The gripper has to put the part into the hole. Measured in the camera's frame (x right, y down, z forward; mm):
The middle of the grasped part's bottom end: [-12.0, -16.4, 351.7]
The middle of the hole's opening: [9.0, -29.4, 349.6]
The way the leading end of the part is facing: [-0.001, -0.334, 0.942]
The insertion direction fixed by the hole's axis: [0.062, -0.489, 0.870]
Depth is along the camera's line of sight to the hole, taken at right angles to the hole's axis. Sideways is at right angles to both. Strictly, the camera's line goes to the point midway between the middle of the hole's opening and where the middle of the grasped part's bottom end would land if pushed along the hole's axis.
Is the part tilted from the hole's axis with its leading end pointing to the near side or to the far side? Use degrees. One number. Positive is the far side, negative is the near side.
10

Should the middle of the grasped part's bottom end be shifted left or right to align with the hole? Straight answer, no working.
right

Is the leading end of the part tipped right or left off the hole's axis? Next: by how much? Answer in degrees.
left, 2 degrees

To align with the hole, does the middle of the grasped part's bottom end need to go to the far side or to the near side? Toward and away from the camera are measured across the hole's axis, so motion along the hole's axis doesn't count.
near side
